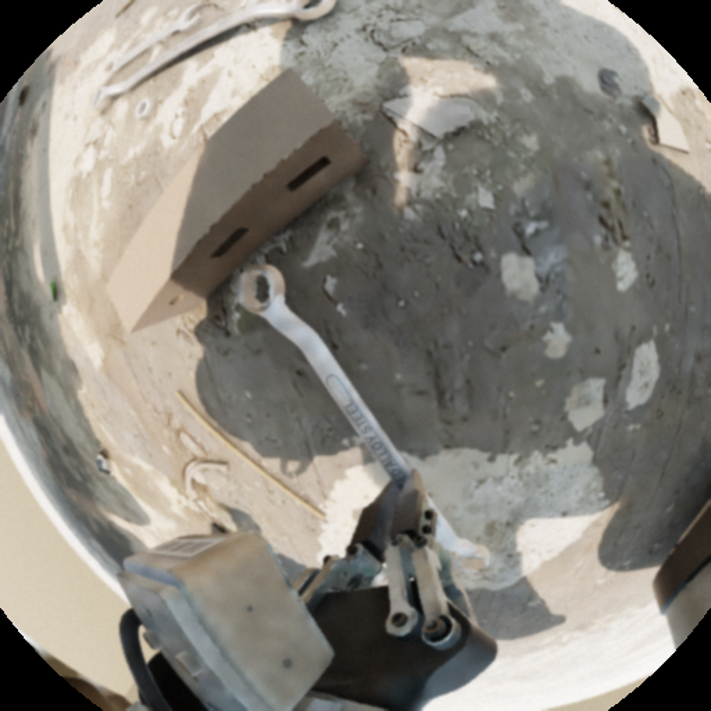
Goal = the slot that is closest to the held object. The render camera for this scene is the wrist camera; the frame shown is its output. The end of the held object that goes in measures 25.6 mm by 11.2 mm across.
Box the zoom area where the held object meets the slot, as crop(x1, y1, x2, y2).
crop(170, 190, 420, 440)
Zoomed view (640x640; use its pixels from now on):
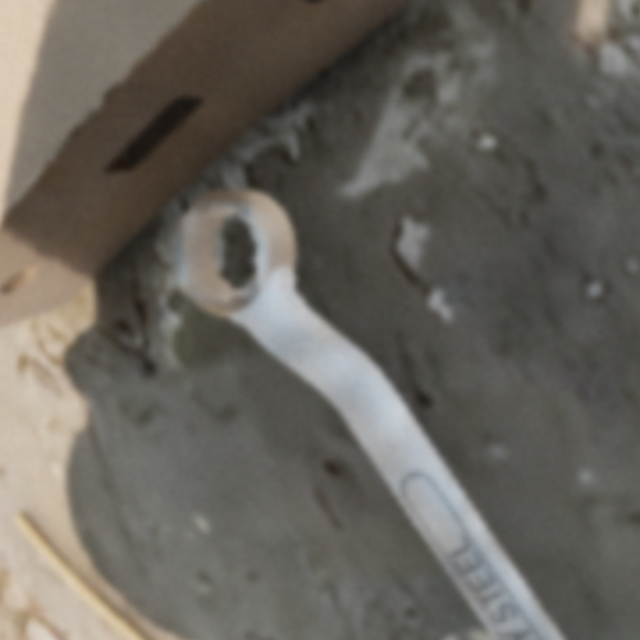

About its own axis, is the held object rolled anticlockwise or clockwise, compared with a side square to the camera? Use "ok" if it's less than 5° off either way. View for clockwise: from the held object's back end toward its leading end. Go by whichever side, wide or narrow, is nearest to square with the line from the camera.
anticlockwise

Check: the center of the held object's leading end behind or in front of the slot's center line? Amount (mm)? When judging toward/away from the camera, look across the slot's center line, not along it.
Hard to tell from this view: somewhere between 4.0 mm in front and 5.0 mm behind. I'd look again from closer, or from another side.

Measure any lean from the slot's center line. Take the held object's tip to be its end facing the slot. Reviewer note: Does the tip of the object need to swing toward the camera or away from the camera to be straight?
The tip needs to swing 7° toward the camera.
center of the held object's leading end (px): (204,204)
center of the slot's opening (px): (153,135)
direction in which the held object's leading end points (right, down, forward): [-0.55, -0.83, -0.04]
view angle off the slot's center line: 69°
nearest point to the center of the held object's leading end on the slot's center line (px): (199,210)
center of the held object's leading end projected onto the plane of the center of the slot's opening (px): (158,128)
